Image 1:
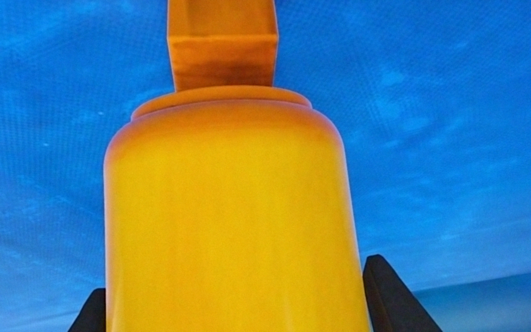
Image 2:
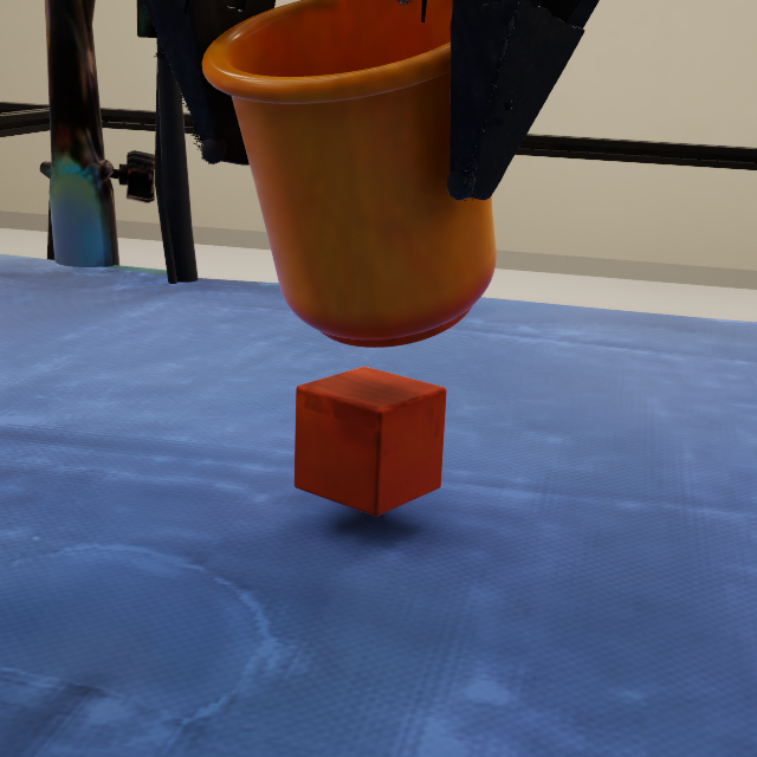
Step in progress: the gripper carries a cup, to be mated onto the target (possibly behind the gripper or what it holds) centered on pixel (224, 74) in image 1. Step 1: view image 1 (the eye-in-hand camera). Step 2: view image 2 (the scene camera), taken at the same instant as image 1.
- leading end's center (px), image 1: (223, 114)
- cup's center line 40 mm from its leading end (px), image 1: (238, 306)
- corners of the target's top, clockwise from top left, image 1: (165, 38), (280, 36), (272, 103), (176, 106)
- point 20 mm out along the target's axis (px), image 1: (227, 142)
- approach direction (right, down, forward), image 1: [-0.08, -0.87, 0.49]
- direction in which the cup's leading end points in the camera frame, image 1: [-0.09, -0.98, 0.16]
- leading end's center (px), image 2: (393, 303)
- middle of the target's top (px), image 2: (371, 386)
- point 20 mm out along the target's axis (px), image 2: (375, 300)
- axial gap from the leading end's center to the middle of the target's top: 18.0 mm
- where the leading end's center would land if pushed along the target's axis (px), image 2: (390, 378)
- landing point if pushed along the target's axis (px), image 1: (220, 52)
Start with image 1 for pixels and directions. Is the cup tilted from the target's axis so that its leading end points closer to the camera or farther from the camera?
closer
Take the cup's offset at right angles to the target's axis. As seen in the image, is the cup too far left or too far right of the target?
Too far left
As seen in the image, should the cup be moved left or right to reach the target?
Right
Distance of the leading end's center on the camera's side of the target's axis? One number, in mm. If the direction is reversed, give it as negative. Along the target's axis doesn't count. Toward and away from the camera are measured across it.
7.8
